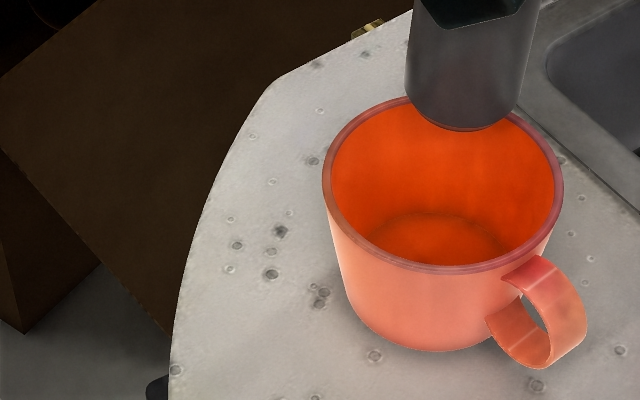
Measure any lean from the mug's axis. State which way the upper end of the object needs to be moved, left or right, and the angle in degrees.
Left, 3 degrees
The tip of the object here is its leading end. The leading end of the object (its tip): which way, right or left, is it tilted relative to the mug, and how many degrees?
Left, 3°
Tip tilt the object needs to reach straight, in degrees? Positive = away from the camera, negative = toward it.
-2°
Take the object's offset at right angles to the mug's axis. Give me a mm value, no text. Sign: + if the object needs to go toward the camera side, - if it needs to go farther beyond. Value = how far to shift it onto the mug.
21.8
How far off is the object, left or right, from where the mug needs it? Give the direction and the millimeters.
2.0 mm right
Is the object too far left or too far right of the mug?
right
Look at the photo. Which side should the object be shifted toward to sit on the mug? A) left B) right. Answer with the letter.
A
